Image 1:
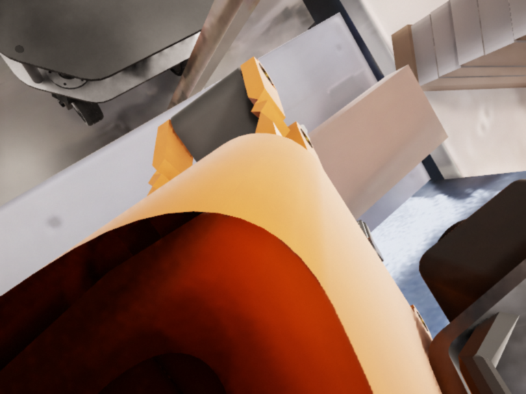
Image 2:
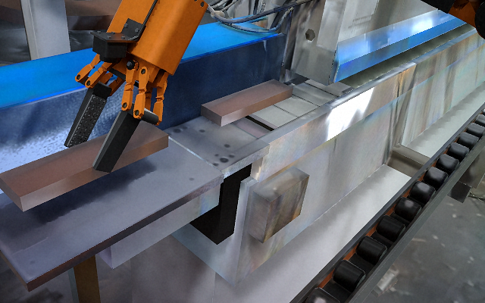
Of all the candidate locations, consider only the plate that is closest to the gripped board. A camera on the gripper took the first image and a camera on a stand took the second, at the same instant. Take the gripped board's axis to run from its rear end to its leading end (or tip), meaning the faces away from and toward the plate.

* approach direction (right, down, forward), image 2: [-0.11, 0.83, 0.55]
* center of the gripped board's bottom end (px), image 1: (295, 198)
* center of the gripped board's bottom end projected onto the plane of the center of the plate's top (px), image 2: (95, 189)
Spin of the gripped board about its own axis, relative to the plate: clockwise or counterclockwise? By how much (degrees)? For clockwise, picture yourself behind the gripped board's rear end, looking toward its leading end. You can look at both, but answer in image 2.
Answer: counterclockwise, 1°
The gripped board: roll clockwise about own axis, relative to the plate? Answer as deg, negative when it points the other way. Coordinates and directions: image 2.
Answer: -1
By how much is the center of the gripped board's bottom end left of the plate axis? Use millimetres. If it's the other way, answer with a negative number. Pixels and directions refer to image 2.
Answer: +13
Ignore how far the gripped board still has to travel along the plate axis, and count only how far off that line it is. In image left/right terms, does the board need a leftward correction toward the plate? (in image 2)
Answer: No
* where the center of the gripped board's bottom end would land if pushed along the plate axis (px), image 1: (269, 201)
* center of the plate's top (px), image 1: (247, 201)
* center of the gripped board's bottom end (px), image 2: (93, 165)
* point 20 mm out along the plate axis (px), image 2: (107, 175)
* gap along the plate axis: 34 mm
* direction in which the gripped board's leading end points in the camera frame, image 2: [-0.12, 0.83, 0.54]
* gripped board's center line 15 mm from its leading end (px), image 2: (92, 154)
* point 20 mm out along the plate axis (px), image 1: (260, 199)
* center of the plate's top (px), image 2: (108, 189)
